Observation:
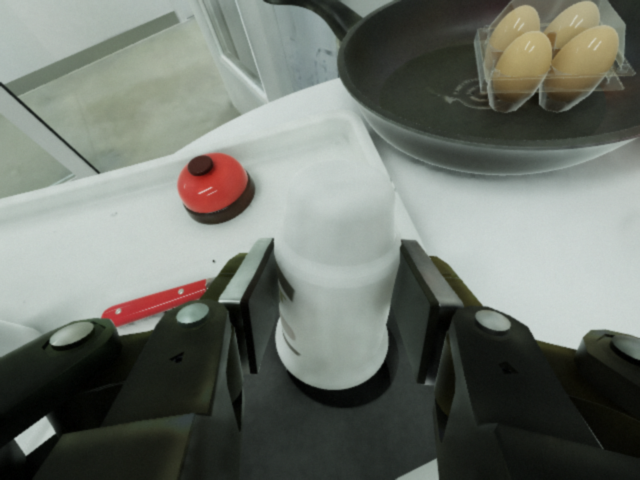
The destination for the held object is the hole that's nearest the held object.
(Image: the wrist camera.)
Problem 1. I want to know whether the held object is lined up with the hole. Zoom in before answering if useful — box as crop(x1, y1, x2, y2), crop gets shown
crop(120, 50, 480, 410)
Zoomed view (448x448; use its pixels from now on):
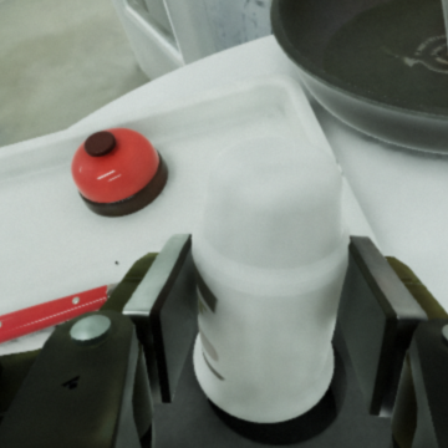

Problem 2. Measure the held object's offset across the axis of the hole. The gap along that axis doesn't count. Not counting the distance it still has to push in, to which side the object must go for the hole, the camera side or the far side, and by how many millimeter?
To the camera side, 4.1 mm.

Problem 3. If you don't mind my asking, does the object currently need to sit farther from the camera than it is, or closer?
closer

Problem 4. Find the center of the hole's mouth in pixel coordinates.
(274, 368)

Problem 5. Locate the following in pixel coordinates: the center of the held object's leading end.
(263, 351)

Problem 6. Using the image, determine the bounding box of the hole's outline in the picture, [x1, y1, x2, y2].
[202, 313, 346, 445]

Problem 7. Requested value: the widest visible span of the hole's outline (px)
146 px

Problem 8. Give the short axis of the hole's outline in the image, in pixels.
130 px

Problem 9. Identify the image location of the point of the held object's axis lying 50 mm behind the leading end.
(270, 231)

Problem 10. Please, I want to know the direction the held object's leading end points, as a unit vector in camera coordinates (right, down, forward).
[-0.01, 0.80, 0.60]

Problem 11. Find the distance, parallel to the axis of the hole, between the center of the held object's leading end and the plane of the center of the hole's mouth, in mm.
2.6 mm

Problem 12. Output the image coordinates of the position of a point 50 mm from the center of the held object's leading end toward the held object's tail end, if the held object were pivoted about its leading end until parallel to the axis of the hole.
(270, 230)

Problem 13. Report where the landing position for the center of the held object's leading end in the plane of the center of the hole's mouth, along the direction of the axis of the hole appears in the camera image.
(263, 356)
